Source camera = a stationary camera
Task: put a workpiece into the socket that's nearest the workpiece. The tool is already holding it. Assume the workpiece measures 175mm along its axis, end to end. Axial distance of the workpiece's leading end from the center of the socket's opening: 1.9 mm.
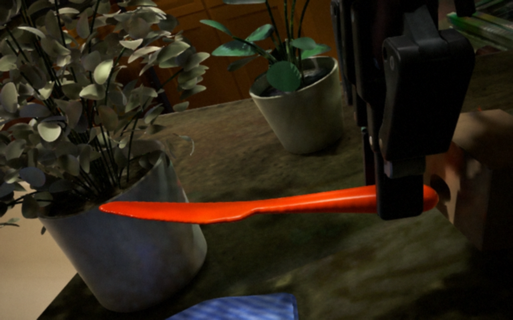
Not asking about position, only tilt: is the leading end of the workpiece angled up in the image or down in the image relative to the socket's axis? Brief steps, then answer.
Leading end at [437, 196]
50 mm back along its center line: [342, 201]
If it were straight, that would be at [345, 208]
The difference has a component of 7.0 px up in the image
At about 1.97 px/mm, that's 7.0 / 1.97 = 3.6 mm
Its tail end leans asin(3.6 / 50) = 4° that way, so its leading end points down in the image
Final answer: down

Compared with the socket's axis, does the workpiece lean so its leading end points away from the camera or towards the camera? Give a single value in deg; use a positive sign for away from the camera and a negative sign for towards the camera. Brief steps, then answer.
Leading end at [437, 196]
50 mm back along its center line: [342, 201]
If it were straight, that would be at [345, 208]
The difference has a component of 1.8 px away from the camera
At about 0.57 px/mm, that's 1.8 / 0.57 = 3.2 mm
Its tail end leans asin(3.2 / 50) = 4° that way, so its leading end points towards the camera
Final answer: -4

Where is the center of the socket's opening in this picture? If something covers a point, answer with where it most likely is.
[440, 189]

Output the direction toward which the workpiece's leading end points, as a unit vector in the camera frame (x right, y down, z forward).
[1.00, -0.05, 0.08]

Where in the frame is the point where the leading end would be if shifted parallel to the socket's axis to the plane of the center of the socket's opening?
[440, 195]
